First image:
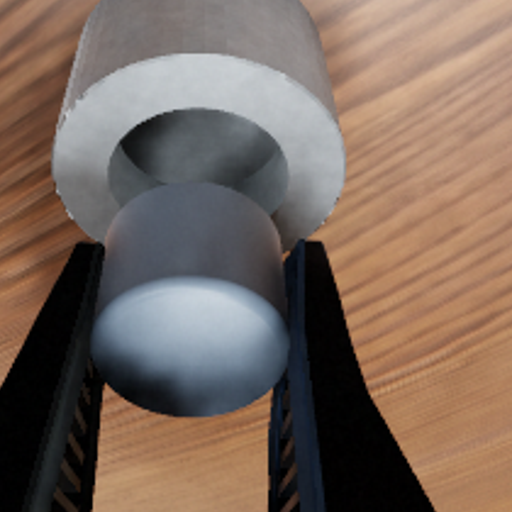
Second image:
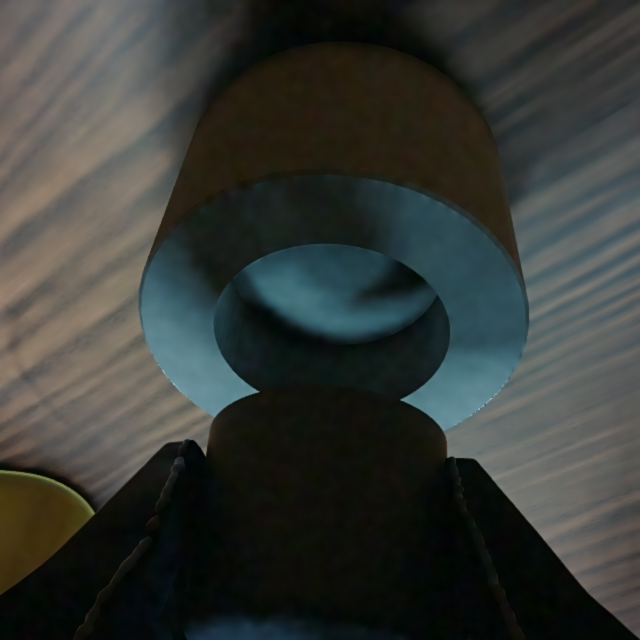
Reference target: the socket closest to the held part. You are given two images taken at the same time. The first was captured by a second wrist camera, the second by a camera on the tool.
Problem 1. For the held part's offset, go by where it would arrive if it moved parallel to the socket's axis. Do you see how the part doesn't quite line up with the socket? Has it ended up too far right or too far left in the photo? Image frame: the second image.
It's ended up too far right.
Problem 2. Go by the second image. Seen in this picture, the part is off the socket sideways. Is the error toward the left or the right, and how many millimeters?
Toward the right, 0.7 mm
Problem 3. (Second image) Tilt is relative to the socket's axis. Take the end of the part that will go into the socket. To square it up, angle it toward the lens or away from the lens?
Away from the lens
